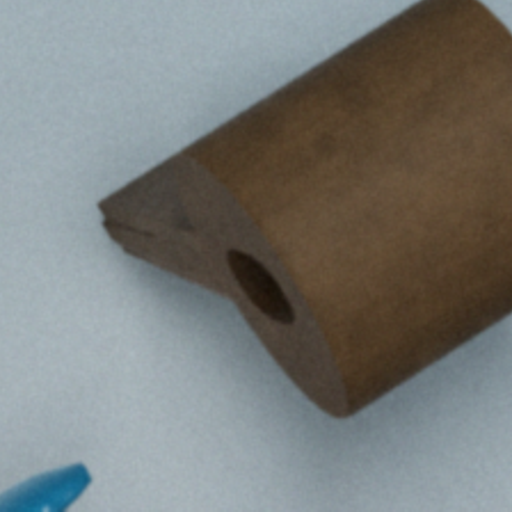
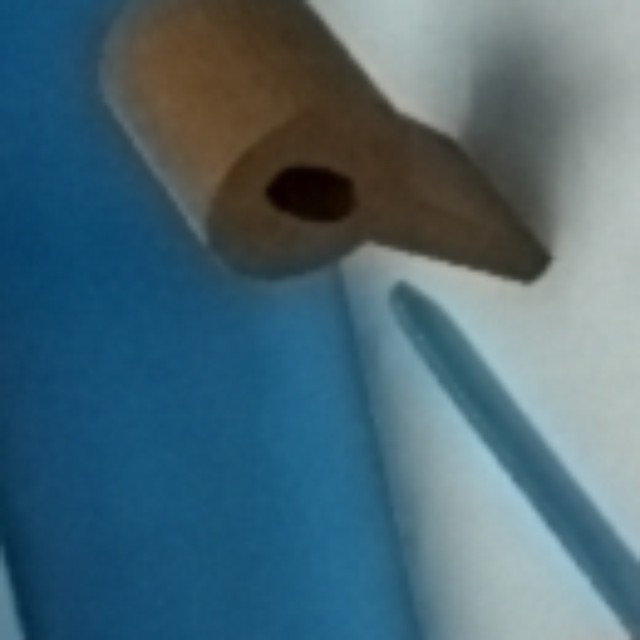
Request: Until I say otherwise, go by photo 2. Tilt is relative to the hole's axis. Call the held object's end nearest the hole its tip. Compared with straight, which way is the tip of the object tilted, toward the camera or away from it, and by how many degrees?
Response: Toward the camera, 5°

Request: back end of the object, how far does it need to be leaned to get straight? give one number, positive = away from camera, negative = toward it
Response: -5°

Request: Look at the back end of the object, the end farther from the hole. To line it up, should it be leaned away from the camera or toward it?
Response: Toward it

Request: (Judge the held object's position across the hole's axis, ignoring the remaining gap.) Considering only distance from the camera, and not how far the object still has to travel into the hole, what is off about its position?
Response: It is too close to the camera
